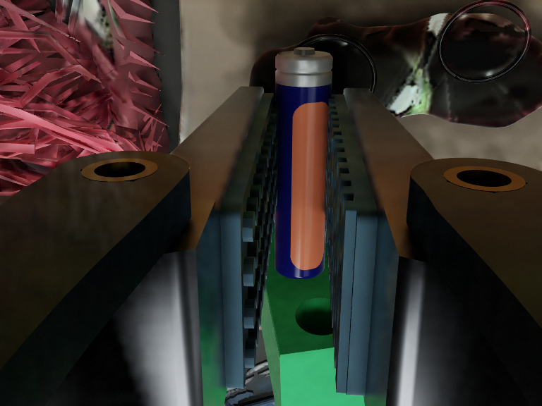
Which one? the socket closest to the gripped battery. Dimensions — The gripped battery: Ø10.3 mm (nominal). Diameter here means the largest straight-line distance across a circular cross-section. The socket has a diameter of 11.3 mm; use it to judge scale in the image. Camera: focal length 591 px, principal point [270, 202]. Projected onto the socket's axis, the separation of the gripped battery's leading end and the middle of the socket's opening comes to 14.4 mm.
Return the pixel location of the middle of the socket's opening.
[320, 315]
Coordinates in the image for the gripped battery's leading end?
[299, 268]
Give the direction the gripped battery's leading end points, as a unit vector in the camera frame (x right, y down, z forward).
[0.00, 0.93, 0.37]
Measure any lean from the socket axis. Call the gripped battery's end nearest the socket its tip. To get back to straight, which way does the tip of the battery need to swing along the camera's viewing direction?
Away from the camera
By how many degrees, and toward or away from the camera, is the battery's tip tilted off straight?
14 degrees, toward the camera.
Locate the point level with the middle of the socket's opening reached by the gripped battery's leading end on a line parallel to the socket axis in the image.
[299, 317]
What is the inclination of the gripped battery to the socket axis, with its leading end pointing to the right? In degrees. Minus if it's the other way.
-1
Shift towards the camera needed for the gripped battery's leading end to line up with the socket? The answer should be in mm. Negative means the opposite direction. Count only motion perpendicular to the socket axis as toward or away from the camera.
-0.6
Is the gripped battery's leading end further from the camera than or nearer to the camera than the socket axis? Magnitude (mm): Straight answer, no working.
0.6 mm nearer
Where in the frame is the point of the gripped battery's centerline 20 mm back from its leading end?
[301, 177]
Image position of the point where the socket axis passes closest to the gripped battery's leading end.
[322, 267]
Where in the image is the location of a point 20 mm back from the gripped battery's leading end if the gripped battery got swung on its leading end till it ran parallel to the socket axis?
[299, 188]
